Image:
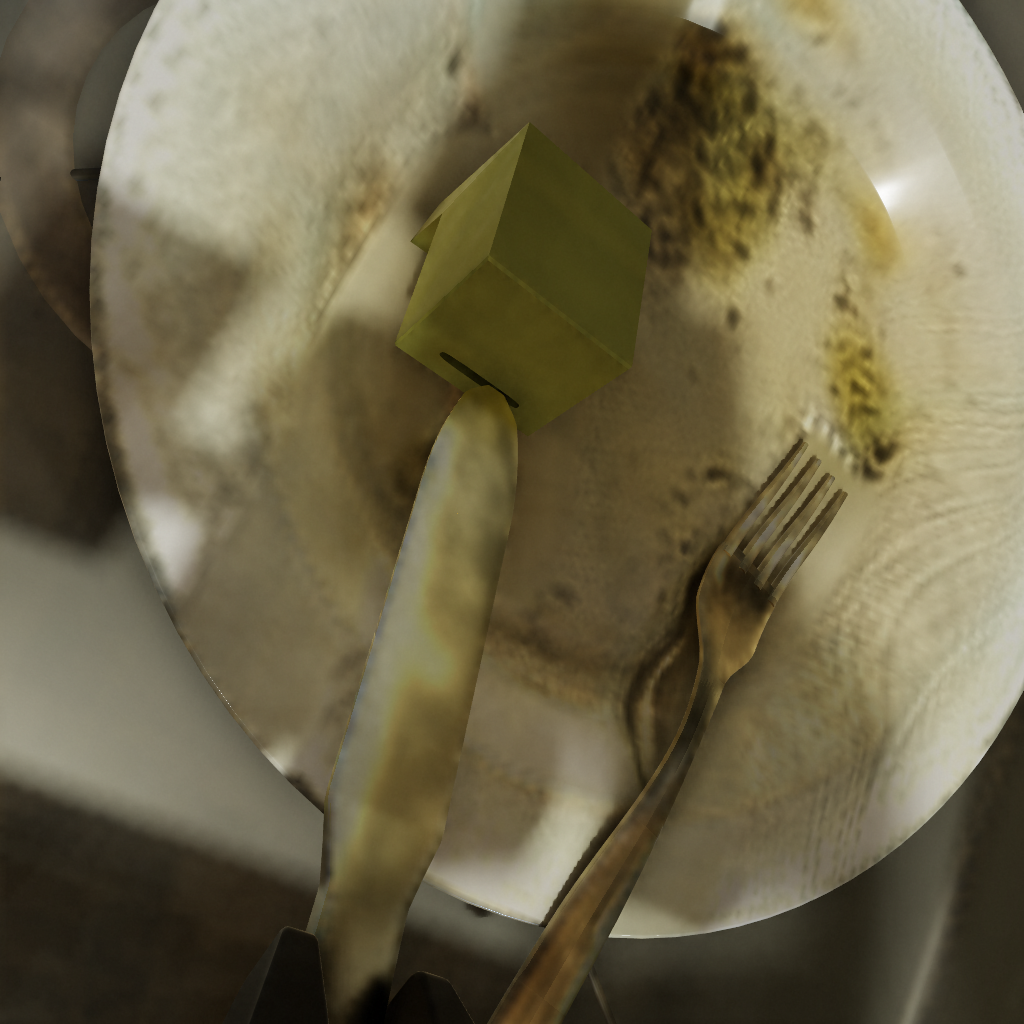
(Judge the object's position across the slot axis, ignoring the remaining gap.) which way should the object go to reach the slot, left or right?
left
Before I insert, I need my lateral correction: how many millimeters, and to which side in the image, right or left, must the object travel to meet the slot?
3.4 mm, left
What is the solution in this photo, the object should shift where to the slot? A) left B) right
A
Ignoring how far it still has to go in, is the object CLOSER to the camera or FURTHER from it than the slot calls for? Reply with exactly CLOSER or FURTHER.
CLOSER
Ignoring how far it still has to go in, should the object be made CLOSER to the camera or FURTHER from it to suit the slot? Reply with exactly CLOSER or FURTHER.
FURTHER
